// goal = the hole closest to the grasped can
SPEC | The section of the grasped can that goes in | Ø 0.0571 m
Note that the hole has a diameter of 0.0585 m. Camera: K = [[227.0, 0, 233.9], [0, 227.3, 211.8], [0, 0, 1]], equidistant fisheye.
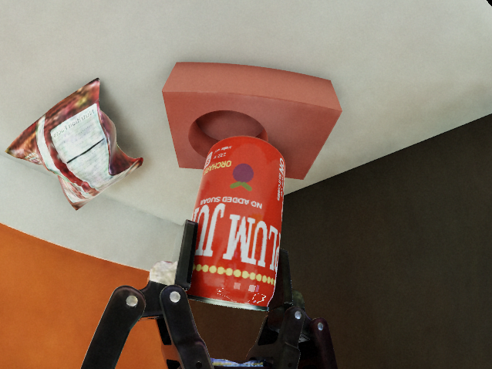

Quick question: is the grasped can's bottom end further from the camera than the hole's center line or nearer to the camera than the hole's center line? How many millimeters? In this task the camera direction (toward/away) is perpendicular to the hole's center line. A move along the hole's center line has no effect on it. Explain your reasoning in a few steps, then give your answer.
Leading end at (247, 157), hole at (227, 140)
Gap along the axis ≈ 7.1 mm
Pushed straight in, it lands at (247, 149)
Its miss has a component of 7.5 px further from the camera
Scale that way ≈ 0.87 px/mm
Offset = 7.5 / 0.87 = 8.6 mm
=> 8.6 mm further
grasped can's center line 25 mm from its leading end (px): (242, 185)
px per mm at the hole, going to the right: 1.4
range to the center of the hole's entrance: 16.8 cm
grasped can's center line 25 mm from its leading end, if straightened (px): (245, 185)
